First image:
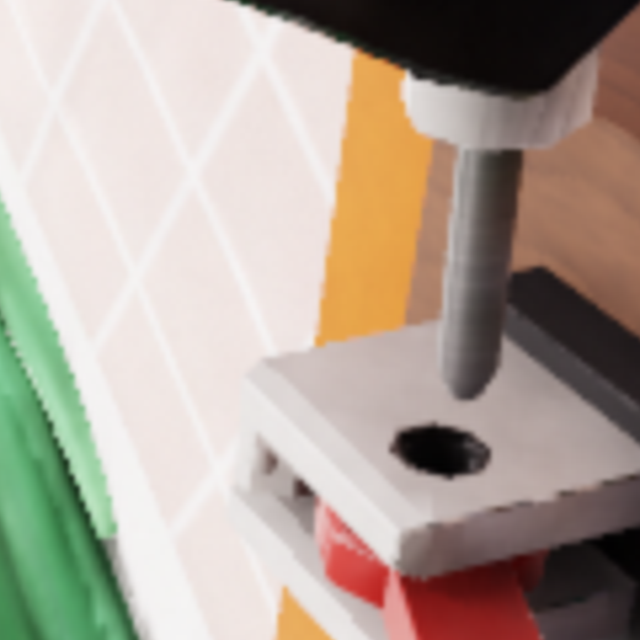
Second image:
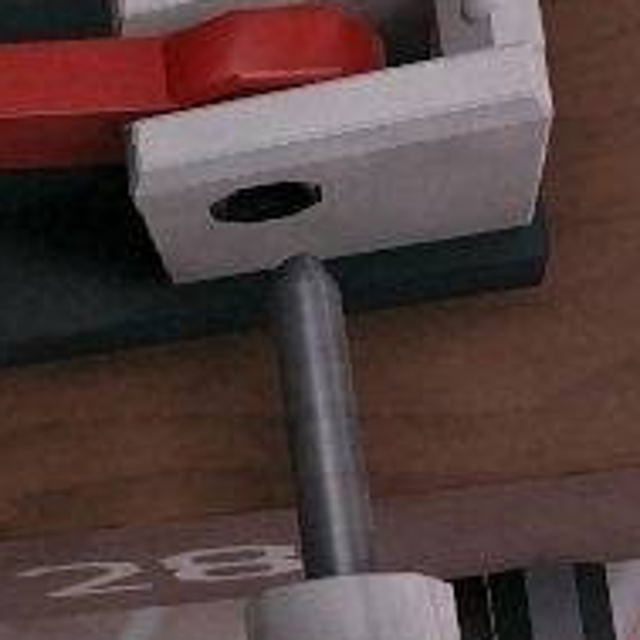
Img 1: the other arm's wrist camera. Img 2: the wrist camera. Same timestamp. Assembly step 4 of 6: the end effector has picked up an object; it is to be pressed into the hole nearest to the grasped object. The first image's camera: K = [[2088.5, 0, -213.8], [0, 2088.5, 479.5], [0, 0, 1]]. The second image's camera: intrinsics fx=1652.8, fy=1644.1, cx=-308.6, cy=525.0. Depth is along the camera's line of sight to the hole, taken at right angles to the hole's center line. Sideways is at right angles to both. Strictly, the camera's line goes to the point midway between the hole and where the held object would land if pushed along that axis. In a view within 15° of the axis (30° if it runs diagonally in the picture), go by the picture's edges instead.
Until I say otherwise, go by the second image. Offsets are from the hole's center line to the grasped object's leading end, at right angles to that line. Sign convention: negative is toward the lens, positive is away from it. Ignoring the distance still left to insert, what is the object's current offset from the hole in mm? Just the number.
2.8

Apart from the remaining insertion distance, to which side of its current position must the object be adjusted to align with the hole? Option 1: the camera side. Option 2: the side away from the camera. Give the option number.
1

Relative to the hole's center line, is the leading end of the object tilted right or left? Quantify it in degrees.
left, 1 degree

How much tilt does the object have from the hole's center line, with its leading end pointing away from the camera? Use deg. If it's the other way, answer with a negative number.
+4

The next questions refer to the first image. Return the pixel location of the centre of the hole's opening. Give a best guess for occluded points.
(440, 451)

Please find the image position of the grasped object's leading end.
(464, 394)

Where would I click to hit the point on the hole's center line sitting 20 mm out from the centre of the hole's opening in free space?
(478, 242)

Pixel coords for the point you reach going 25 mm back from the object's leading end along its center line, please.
(493, 126)

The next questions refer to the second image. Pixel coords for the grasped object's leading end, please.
(298, 259)

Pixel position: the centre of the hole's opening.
(265, 202)

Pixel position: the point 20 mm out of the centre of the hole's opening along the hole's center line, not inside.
(296, 459)

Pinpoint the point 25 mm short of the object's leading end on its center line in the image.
(342, 578)

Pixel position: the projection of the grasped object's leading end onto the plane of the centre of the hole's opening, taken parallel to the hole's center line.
(292, 210)

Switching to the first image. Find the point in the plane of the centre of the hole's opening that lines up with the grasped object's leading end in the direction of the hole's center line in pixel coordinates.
(457, 433)

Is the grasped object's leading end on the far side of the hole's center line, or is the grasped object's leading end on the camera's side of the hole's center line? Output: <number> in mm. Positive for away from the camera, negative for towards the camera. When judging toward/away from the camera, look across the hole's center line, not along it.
+3.2

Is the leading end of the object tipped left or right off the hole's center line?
right

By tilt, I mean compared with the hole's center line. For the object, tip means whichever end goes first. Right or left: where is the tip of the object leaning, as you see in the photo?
right
